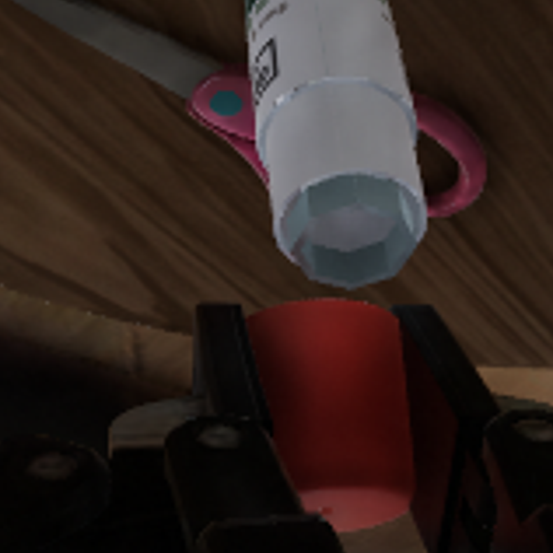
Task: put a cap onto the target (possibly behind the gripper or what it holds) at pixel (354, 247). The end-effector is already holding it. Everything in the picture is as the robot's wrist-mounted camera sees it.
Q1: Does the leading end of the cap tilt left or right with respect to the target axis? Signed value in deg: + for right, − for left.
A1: 1

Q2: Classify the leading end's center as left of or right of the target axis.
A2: Left

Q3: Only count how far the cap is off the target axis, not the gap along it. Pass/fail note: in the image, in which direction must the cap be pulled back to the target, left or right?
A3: Right

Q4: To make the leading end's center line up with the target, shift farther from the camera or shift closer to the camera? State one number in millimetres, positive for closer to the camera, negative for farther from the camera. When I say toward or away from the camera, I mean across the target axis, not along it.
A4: 6.4

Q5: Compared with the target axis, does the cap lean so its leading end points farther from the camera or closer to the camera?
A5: Closer

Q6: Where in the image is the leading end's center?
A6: [313, 338]

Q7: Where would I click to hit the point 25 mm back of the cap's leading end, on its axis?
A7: [326, 501]

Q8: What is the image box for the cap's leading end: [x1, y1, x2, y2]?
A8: [224, 297, 402, 373]

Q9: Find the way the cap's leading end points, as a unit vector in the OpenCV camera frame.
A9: [-0.02, -0.89, 0.45]

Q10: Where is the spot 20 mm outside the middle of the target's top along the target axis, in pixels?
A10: [369, 355]

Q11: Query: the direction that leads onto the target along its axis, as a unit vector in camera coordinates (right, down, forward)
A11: [0.01, -0.76, 0.64]

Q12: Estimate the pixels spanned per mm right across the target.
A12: 6.7

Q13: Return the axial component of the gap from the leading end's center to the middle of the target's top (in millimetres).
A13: 10.9 mm

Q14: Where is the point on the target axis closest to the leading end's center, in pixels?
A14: [362, 304]
